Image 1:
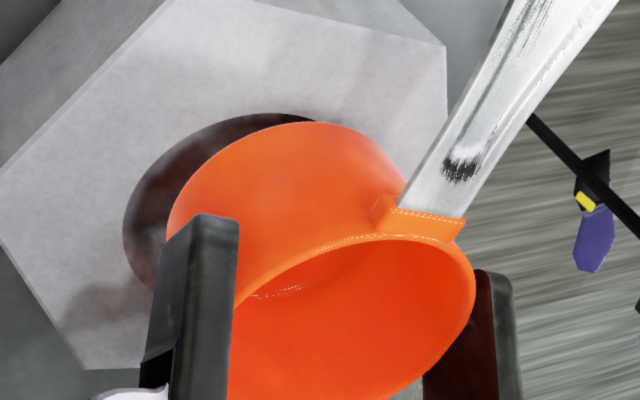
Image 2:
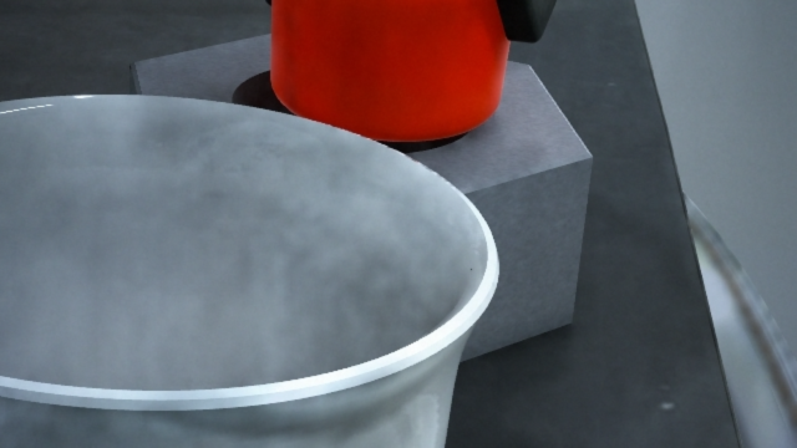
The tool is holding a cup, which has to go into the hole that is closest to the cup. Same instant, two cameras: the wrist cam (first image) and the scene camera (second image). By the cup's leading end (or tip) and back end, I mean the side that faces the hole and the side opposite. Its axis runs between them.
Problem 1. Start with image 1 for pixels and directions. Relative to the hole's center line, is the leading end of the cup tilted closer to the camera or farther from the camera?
closer
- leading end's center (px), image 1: [283, 214]
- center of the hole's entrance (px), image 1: [251, 222]
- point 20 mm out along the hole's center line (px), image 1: [278, 286]
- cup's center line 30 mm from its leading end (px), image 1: [331, 321]
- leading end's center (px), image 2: [384, 97]
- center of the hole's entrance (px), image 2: [354, 106]
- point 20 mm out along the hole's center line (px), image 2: [361, 20]
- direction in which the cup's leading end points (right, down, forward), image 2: [-0.09, 0.88, 0.46]
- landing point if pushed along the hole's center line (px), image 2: [384, 105]
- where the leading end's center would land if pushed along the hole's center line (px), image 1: [280, 209]
